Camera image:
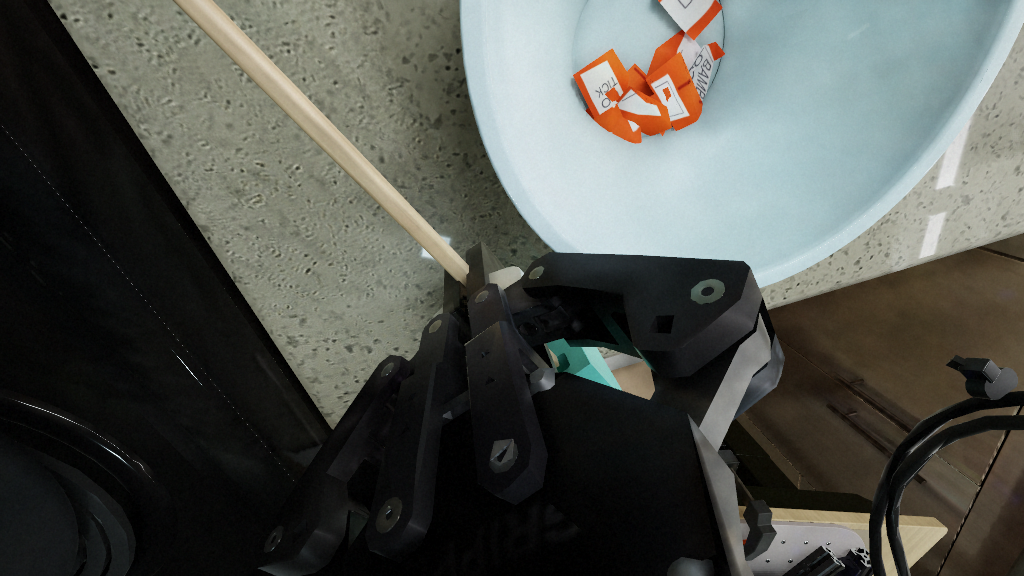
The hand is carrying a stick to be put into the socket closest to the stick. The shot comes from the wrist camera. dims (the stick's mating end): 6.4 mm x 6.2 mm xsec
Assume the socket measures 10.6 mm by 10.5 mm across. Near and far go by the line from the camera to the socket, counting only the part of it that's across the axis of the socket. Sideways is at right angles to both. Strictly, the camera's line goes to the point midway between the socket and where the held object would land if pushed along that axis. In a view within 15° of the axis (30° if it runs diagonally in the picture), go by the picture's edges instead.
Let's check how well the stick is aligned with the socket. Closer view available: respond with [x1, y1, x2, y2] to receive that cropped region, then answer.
[510, 320, 610, 420]
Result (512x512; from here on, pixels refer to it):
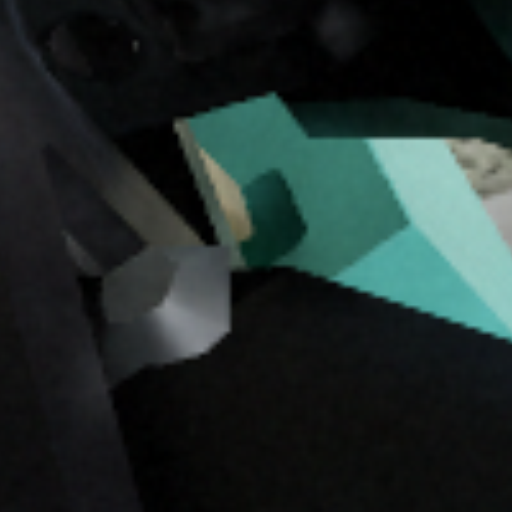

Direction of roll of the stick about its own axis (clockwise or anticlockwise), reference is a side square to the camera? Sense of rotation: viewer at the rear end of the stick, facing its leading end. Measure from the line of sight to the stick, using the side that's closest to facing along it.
clockwise

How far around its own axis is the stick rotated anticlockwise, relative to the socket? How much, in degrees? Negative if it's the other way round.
-6.0

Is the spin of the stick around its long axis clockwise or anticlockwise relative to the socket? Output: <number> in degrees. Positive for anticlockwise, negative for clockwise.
-6.0

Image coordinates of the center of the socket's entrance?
(245, 233)

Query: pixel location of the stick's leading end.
(219, 227)

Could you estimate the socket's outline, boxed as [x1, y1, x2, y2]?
[183, 162, 311, 307]

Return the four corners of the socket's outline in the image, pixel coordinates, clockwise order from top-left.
(183, 230), (277, 162), (311, 236), (211, 307)

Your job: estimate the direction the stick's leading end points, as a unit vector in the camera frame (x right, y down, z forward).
[0.57, 0.63, 0.53]

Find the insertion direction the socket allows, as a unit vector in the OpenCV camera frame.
[0.61, 0.66, 0.43]

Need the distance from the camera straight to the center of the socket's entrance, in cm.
17.9 cm

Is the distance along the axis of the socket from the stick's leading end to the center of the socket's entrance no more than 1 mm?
yes

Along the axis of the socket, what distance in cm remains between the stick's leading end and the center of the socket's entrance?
0.1 cm

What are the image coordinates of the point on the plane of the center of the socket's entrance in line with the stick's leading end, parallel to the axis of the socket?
(224, 232)

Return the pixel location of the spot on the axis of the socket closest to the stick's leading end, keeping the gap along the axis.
(240, 228)
